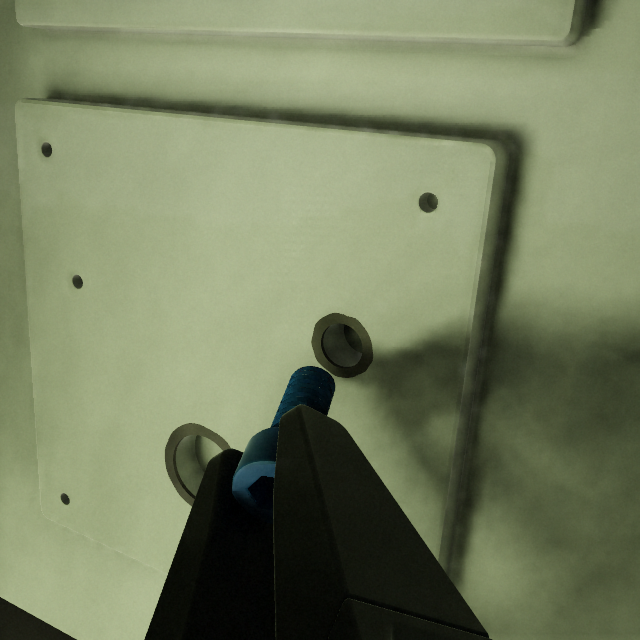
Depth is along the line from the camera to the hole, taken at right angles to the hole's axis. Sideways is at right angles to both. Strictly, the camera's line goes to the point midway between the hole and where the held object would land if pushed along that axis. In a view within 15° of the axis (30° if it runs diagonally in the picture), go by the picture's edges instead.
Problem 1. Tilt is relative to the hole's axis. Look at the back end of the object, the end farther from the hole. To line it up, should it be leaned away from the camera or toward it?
Away
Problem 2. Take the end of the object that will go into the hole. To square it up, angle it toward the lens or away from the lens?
Toward the lens
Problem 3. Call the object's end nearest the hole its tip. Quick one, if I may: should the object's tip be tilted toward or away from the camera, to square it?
Toward
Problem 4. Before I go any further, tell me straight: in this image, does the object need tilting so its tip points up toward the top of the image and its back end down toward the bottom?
No
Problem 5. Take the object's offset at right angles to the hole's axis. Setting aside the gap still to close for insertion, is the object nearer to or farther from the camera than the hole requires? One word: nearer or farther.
farther
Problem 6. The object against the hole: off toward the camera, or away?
away
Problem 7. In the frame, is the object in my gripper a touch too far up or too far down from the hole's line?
down
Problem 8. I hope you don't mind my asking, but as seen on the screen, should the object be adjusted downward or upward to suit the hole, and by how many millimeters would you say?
Upward, 3.0 mm
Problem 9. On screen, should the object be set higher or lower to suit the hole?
higher
